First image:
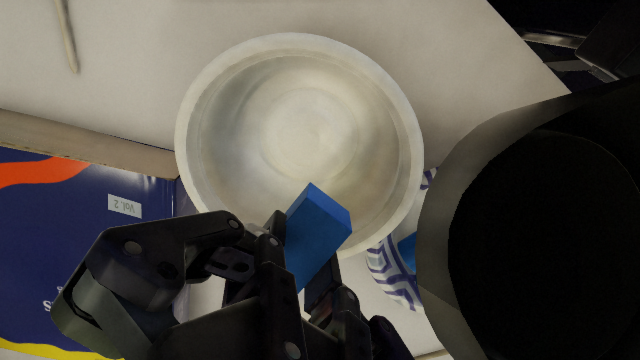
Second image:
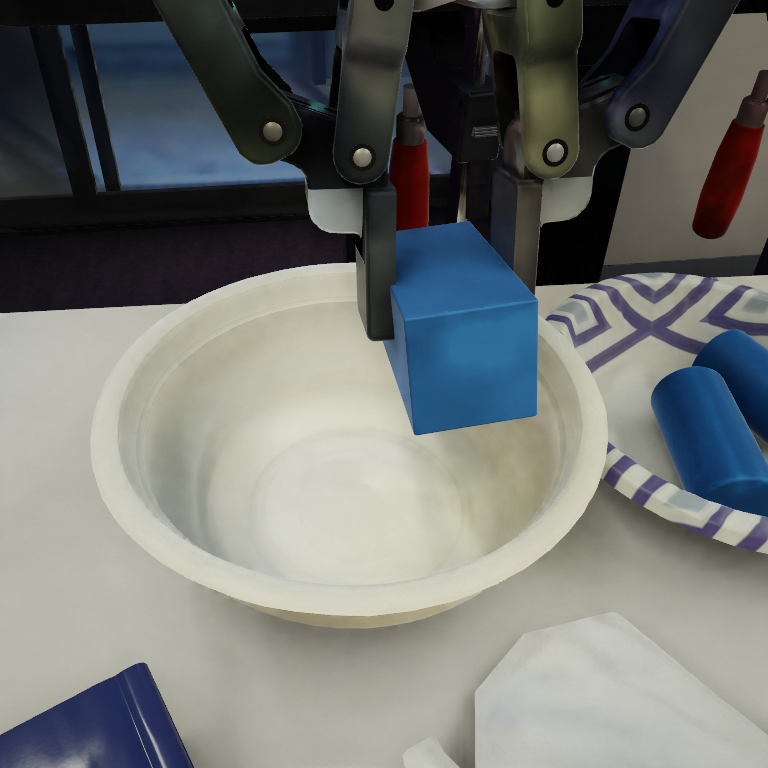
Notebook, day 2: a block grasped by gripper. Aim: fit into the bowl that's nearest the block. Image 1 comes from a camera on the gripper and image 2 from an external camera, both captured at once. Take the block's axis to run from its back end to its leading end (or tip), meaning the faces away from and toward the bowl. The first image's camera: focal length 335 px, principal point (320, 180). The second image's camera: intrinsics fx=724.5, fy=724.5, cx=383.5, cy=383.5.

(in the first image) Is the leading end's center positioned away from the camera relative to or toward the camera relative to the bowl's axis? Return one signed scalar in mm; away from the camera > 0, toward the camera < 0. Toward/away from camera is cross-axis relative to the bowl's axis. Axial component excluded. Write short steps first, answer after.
The first image: leading end at (299, 234), bowl at (295, 167)
The second image: leading end at (447, 367), bowl at (352, 392)
Let g be the gap along the axis, d the offset away from the first image's camera, and s the offset to the right in the first image
s ≈ 13.0 mm
In the first image it looks 37.0 mm out along the axis: 0.44 g + 0.9 d - 0.06 s = 37.0
In the second image it looks 6.3 mm out along the axis: 0.76 g - 0.57 d + 0.31 s = 6.3
Solving: g = 25.2 mm, d = 29.6 mm
Answer: 29.6
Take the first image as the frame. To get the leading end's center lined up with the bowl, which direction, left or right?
Left
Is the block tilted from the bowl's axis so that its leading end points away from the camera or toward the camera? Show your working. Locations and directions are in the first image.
Leading end at (299, 234)
20 mm back along its center line: (295, 249)
If it were straight, that would be at (294, 255)
The difference has a component of 6.3 px toward the camera
At about 1.45 px/mm, that's 6.3 / 1.45 = 4.3 mm
Its back end leans asin(4.3 / 20) = 12° that way, so its leading end points away from the camera
Answer: Away
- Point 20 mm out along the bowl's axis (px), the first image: (290, 181)
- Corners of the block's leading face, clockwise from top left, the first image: (310, 181), (349, 211), (288, 282), (250, 255)
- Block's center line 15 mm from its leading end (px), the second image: (444, 316)
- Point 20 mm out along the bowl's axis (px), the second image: (352, 340)
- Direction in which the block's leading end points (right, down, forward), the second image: [0.10, 0.86, 0.49]
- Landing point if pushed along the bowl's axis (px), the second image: (441, 436)
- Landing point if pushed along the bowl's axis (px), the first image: (304, 211)
